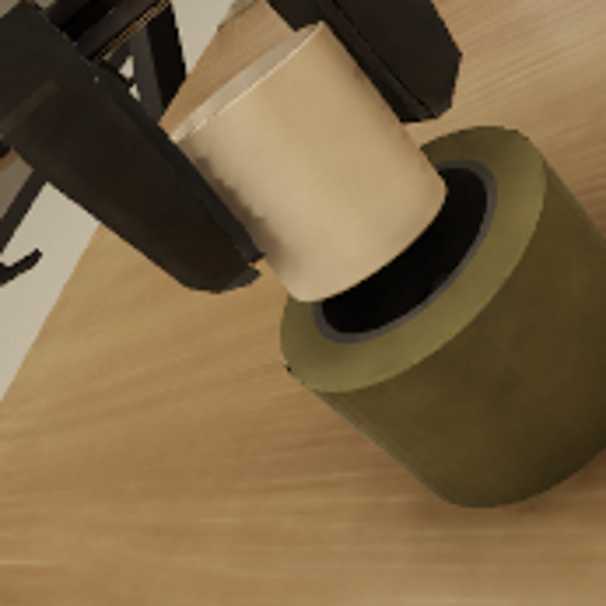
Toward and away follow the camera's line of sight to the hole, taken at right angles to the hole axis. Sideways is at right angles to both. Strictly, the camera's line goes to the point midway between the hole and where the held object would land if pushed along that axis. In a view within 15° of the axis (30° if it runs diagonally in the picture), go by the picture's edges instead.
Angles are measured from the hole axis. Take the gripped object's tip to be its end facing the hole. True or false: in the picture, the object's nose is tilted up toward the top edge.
False
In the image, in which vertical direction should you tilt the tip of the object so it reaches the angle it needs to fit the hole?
Up
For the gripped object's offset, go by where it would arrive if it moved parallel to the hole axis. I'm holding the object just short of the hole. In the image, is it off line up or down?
down
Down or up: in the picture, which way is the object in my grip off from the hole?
down
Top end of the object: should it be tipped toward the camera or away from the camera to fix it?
toward
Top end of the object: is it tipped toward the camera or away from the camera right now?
away
